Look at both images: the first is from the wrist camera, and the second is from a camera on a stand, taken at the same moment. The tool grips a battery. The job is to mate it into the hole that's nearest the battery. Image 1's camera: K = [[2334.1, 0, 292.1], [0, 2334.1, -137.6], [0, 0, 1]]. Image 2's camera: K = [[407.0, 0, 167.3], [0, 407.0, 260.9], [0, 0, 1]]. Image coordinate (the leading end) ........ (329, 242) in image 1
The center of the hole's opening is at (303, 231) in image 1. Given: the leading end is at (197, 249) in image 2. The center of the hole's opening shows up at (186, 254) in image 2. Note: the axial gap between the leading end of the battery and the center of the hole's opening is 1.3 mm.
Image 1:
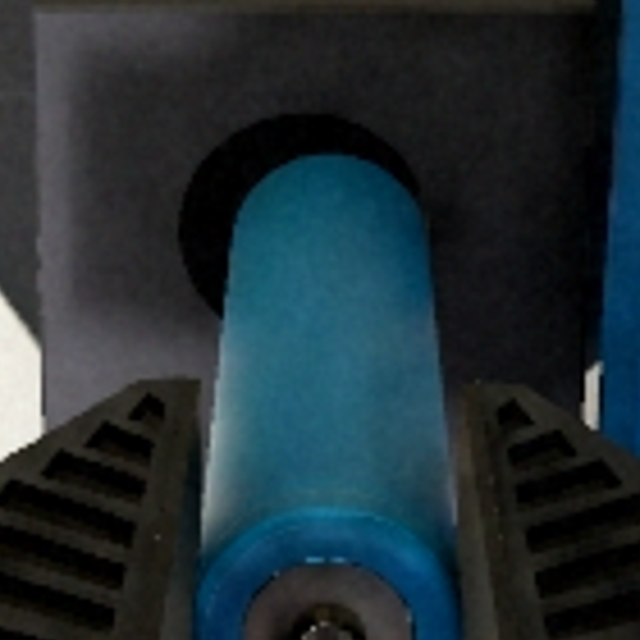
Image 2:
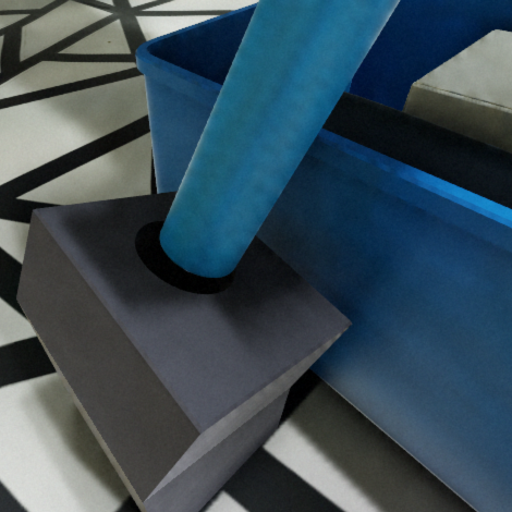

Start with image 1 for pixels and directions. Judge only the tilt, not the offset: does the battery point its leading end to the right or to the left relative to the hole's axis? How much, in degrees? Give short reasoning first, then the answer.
Leading end at (329, 242)
50 mm back along its center line: (328, 510)
If it were straight, that would be at (340, 508)
The difference has a component of 12.3 px to the left
At about 13.59 px/mm, that's 12.3 / 13.59 = 0.9 mm
Its rear end leans asin(0.9 / 50) = 1° that way, so its leading end points to the right
Answer: 1 degree right

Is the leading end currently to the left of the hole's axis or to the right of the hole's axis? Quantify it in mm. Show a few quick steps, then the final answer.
Leading end at (329, 242), hole at (303, 231)
Gap along the axis ≈ 1.3 mm
Pushed straight in, it lands at (329, 237)
Its miss has a component of 25.4 px to the right
Scale that way ≈ 10.53 px/mm
Offset = 25.4 / 10.53 = 2.4 mm
Answer: 2.4 mm right

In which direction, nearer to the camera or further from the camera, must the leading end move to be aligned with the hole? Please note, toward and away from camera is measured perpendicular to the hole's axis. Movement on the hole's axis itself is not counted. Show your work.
Image 1: leading end at (329, 242), hole at (303, 231)
Image 2: leading end at (197, 249), hole at (186, 254)
Let g be the gap along the axis, d the offset away from image 1's camera, and s the offset to the right in image 1
s ≈ 2.4 mm
In image 1 it looks 1.1 mm out along the axis: 0.38 g + 0.92 d - 0.01 s = 1.1
In image 2 it looks 2.1 mm out along the axis: 0.82 g - 0.29 d + 0.49 s = 2.1
Solving: g = 1.4 mm, d = 0.7 mm
Answer: Nearer

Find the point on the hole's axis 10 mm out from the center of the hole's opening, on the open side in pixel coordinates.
(304, 274)

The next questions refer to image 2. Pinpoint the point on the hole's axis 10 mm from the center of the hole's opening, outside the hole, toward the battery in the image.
(204, 219)

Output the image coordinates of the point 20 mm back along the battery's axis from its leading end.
(236, 173)

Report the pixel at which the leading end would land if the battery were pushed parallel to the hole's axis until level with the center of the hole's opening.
(195, 254)

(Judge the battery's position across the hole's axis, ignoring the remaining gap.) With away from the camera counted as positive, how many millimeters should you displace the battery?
-1.8 mm
